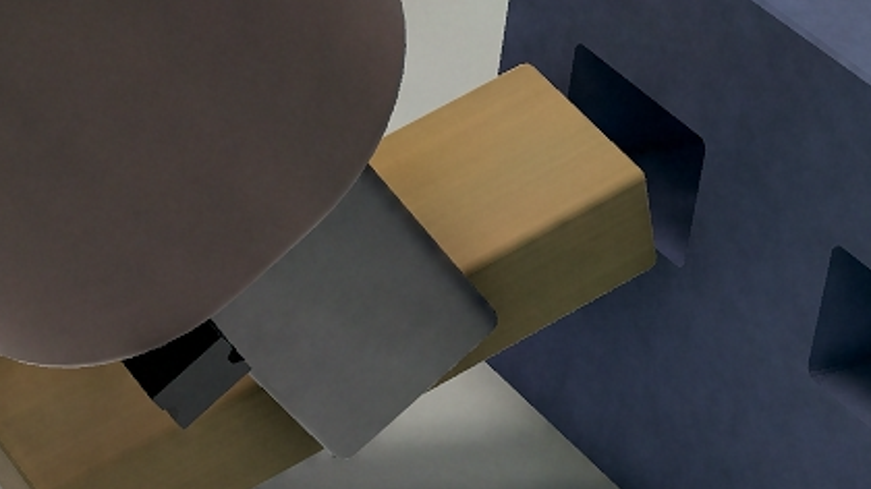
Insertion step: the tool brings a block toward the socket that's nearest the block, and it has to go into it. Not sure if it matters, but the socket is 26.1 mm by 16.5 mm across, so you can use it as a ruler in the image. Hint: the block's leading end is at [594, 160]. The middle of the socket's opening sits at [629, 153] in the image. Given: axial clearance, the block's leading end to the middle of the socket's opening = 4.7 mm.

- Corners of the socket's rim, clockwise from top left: [576, 39], [707, 141], [683, 271], [556, 165]
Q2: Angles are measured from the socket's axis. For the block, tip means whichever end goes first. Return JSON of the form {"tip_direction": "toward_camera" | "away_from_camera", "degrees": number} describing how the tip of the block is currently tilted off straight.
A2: {"tip_direction": "toward_camera", "degrees": 13}
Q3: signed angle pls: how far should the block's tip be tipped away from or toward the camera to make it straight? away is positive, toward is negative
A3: +13°
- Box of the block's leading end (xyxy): [527, 55, 661, 267]
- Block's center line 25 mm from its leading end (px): [406, 262]
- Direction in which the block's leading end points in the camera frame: [0.84, -0.46, 0.28]
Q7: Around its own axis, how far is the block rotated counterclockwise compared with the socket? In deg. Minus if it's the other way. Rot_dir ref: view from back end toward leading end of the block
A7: -5
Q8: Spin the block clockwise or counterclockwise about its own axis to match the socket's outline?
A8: Counterclockwise
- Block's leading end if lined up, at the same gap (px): [595, 160]
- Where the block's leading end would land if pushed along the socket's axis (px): [628, 154]
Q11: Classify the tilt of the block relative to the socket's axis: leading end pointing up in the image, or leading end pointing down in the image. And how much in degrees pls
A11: 17° up
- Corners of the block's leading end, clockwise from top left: [527, 55], [648, 171], [661, 267], [543, 150]
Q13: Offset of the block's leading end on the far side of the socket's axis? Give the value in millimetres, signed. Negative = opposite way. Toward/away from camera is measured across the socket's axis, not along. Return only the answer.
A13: 0.2
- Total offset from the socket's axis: 0.3 mm
